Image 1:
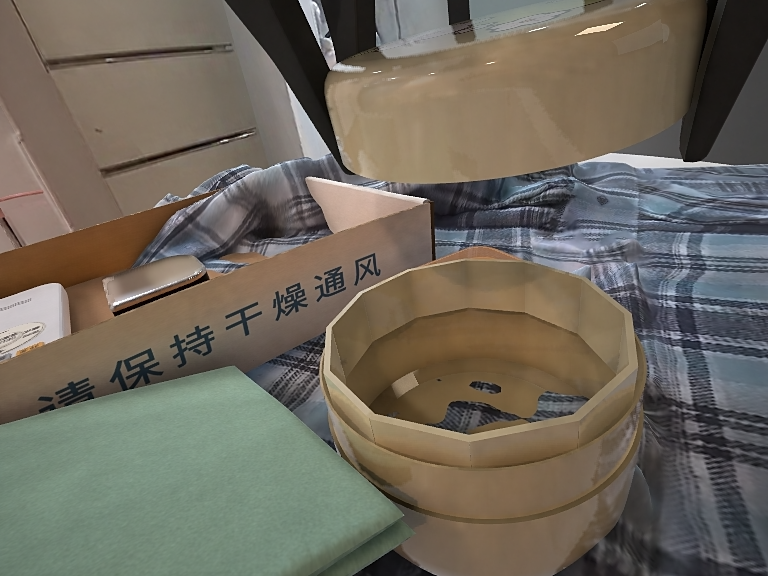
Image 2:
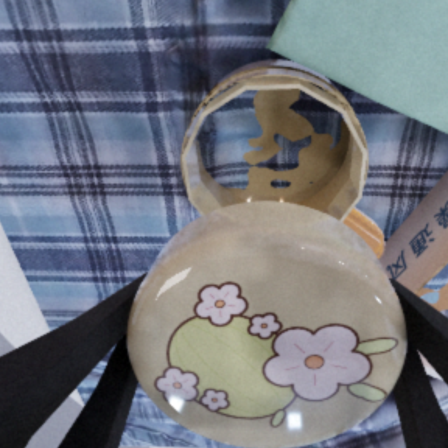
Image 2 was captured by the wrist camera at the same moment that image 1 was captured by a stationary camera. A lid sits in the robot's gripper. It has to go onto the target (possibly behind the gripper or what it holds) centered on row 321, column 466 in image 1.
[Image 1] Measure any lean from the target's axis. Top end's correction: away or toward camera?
away

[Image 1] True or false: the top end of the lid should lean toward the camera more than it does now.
False

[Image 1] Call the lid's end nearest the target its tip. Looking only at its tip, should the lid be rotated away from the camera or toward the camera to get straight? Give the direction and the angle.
Toward the camera, 7°

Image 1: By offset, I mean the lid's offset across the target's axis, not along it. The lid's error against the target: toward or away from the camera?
Away

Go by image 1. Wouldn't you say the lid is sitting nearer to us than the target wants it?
No

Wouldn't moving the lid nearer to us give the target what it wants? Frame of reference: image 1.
Yes

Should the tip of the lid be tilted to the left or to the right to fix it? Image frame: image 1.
The tip should be tilted to the left.

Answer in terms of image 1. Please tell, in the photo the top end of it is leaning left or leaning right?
left

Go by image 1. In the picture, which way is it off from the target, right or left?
right
